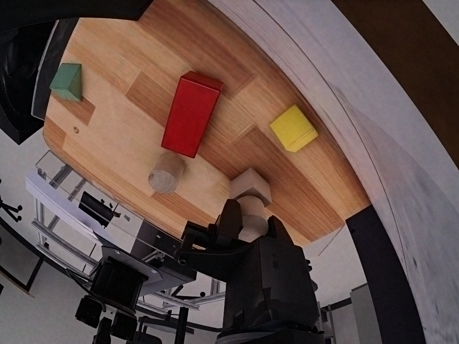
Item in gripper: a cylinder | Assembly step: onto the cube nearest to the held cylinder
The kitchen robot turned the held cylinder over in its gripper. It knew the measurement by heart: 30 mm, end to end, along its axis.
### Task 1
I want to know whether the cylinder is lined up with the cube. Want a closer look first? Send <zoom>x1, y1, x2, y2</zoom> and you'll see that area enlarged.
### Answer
<zoom>210, 150, 310, 250</zoom>
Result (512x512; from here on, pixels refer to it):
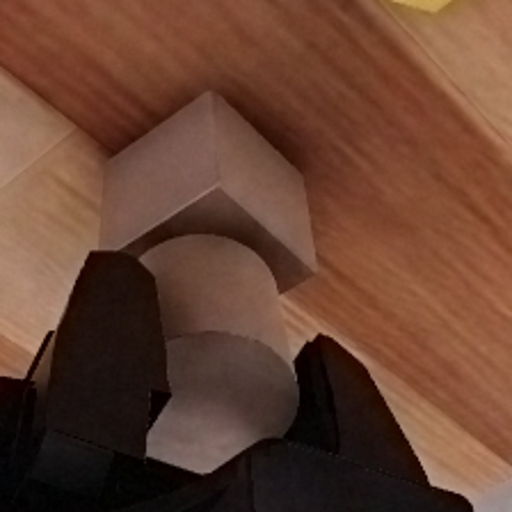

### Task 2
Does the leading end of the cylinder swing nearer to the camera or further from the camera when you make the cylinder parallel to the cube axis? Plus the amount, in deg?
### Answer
14° nearer

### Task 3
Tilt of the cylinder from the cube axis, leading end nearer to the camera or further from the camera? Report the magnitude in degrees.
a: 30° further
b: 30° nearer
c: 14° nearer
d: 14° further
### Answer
d

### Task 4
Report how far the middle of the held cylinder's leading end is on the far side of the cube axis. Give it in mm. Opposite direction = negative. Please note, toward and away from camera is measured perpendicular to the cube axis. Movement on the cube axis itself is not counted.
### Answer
1.7

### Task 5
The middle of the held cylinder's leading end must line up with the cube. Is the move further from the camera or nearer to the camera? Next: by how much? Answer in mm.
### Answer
1.7 mm nearer

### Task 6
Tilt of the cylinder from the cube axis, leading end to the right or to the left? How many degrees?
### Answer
2° left
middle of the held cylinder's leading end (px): [198, 303]
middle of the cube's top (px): [208, 270]
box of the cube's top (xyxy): [94, 183, 320, 343]
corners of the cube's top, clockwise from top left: [94, 263], [219, 183], [320, 274], [199, 343]
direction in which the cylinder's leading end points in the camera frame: [0.03, -0.39, 0.92]
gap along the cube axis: 6.5 mm
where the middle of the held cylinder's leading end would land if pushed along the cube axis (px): [197, 277]
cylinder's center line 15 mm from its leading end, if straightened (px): [199, 367]
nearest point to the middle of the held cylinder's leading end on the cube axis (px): [209, 296]
